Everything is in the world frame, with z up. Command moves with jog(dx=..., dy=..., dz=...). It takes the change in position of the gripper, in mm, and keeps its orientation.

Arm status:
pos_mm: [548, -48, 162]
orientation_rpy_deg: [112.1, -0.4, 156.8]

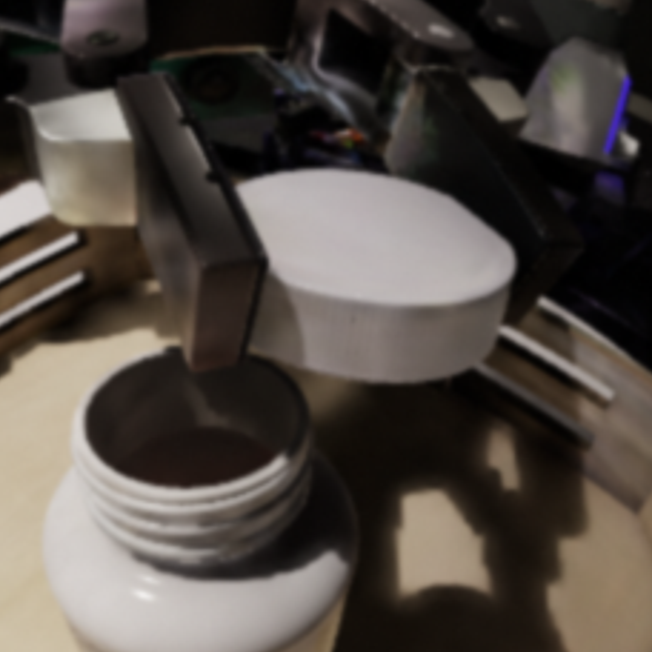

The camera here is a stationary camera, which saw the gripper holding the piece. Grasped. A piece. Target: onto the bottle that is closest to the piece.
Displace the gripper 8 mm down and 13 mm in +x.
jog(dx=13, dy=0, dz=-8)
